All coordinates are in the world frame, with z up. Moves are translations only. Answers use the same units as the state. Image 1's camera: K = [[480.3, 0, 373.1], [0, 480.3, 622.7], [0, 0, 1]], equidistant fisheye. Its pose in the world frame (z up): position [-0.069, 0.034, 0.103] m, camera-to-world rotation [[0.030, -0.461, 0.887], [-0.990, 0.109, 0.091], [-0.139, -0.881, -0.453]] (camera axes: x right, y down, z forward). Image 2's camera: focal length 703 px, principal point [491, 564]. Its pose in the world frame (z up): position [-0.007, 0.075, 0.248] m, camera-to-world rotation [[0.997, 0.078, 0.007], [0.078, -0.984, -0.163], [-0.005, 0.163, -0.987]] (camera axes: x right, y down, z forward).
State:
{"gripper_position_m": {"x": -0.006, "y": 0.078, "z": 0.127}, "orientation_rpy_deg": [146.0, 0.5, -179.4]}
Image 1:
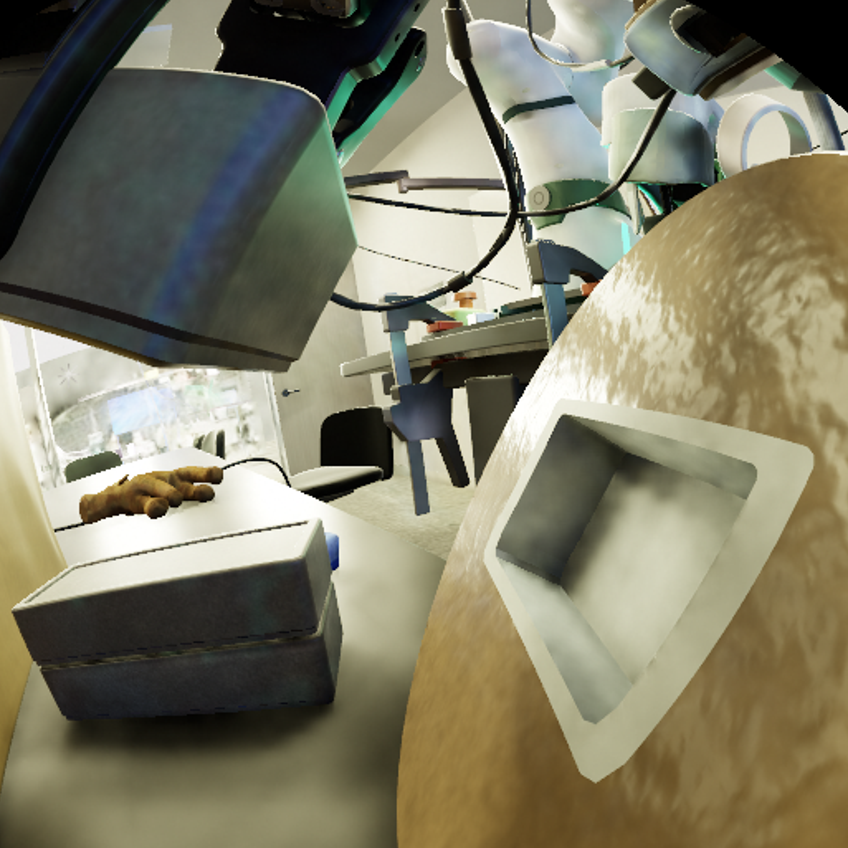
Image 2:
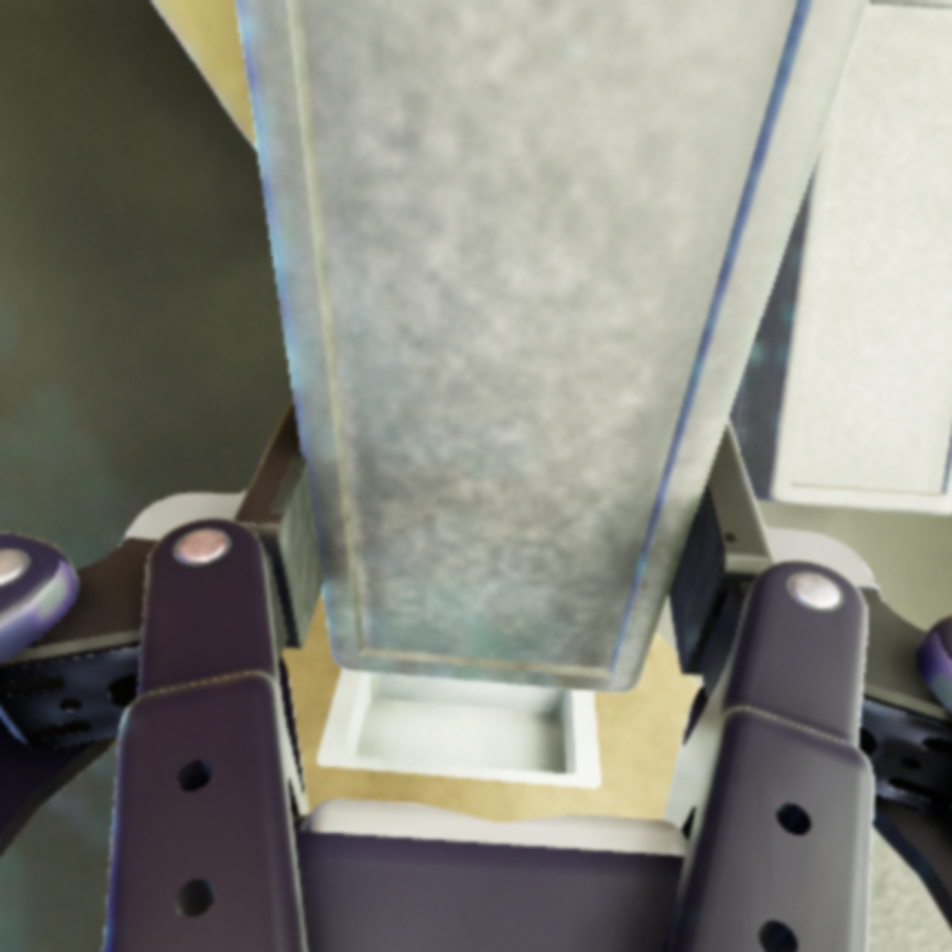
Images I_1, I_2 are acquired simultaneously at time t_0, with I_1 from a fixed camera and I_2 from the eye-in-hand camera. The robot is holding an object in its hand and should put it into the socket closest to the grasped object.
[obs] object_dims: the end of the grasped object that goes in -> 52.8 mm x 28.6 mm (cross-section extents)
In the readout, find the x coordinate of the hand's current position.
-0.006
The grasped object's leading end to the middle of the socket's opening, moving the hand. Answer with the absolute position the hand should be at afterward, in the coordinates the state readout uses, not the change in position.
{"x": -0.010, "y": 0.046, "z": 0.091}
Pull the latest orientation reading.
[146.0, 0.5, -179.4]
